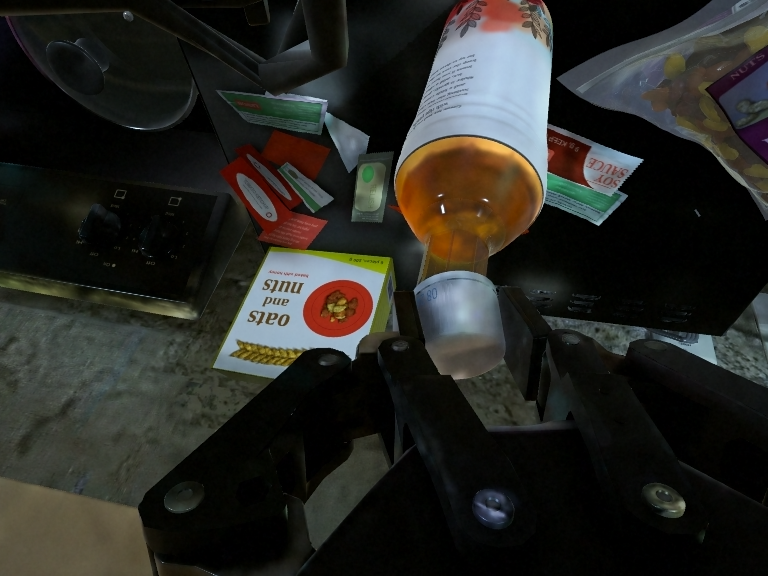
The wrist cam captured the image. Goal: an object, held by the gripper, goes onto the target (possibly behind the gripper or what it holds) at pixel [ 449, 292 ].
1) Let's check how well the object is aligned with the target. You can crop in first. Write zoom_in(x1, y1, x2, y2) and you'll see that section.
zoom_in(400, 190, 570, 360)
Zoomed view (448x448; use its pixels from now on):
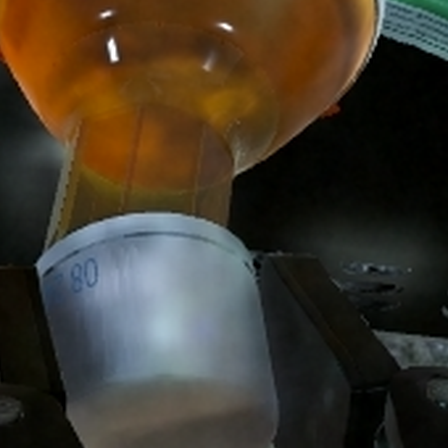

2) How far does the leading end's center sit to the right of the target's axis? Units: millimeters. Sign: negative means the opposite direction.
1.7

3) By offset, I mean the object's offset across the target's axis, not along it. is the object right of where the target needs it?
yes

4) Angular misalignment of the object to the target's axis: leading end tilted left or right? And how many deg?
left, 12.4°

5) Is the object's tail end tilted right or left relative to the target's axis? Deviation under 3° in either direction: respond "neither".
right

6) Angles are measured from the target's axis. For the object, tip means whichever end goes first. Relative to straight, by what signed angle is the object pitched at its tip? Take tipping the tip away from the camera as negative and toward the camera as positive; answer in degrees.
-2.3°

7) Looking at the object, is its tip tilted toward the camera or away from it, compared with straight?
away

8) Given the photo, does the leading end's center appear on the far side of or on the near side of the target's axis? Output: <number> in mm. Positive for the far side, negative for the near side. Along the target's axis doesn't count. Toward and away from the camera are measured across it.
-6.4
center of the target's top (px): (129, 269)
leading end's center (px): (138, 288)
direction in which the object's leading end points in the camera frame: [-0.02, -0.77, 0.64]
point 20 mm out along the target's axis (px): (111, 387)
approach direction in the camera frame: [0.20, -0.78, 0.60]
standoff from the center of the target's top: 7.9 mm
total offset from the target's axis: 6.7 mm
